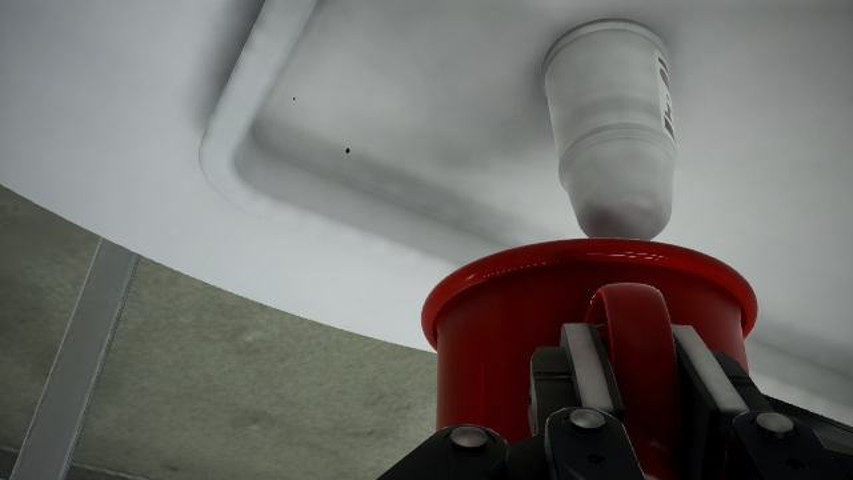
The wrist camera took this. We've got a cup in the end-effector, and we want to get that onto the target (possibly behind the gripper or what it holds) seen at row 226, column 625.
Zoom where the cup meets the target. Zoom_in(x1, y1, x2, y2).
zoom_in(310, 0, 790, 480)
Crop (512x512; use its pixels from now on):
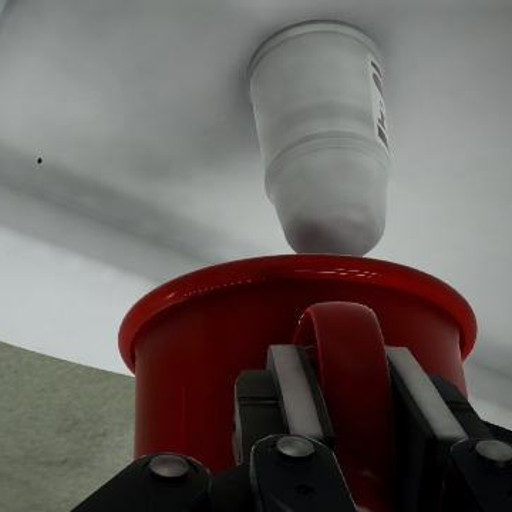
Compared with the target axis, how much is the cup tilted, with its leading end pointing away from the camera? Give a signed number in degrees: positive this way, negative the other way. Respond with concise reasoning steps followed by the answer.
If it were straight, the cup would be seen about 58° from end-on
It's seen about 65° from end-on
Its tail end leans 65 - 58 = 7° further from the camera, so its leading end points nearer to the camera
=> -7
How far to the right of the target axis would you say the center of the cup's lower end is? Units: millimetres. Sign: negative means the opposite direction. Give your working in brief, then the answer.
Leading end at [290, 335], target at [336, 242]
Gap along the axis ≈ 30.5 mm
Pushed straight on, it lands at [283, 245]
Its miss has a component of 52.6 px to the left
Scale that way ≈ 3.57 px/mm
Offset = 52.6 / 3.57 = 14.7 mm
=> -14.7
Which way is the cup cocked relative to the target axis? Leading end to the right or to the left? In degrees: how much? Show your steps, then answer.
Leading end at [290, 335]
10 mm back along its center line: [292, 370]
If it were straight, that would be at [292, 368]
The difference has a component of 0.4 px to the left
At about 3.91 px/mm, that's 0.4 / 3.91 = 0.1 mm
Its tail end leans asin(0.1 / 10) = 1° that way, so its leading end points to the right
=> right, 1 degree
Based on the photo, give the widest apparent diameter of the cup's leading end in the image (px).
353 px
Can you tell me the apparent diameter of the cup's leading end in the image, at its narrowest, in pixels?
148 px
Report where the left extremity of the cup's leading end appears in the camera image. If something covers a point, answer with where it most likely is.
[124, 346]
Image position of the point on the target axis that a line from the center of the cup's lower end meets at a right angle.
[347, 332]
